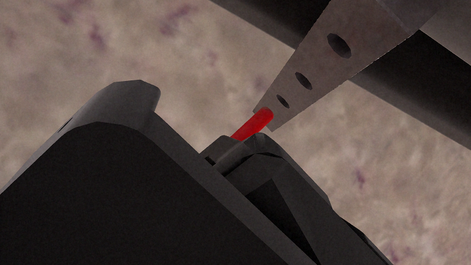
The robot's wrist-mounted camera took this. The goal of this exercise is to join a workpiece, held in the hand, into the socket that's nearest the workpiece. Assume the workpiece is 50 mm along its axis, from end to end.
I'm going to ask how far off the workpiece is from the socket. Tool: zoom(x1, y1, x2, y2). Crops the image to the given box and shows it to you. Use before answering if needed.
zoom(220, 30, 340, 150)
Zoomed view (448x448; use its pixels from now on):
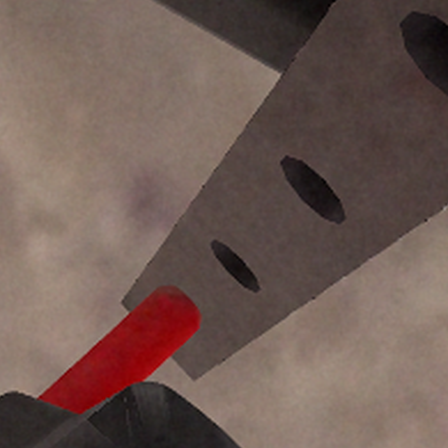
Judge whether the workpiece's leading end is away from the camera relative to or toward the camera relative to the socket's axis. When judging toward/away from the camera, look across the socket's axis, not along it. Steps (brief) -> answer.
Leading end at (189, 298), socket at (312, 190)
Gap along the axis ≈ 16.7 mm
Pushed straight in, it lands at (305, 192)
Its miss has a component of 6.9 px away from the camera
Scale that way ≈ 3.27 px/mm
Offset = 6.9 / 3.27 = 2.1 mm
Answer: Away
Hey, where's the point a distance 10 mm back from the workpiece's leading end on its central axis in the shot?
(118, 364)
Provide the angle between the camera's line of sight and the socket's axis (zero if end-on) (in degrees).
71
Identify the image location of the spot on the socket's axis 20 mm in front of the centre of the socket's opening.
(171, 319)
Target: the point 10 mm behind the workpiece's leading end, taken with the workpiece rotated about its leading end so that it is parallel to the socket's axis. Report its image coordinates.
(118, 364)
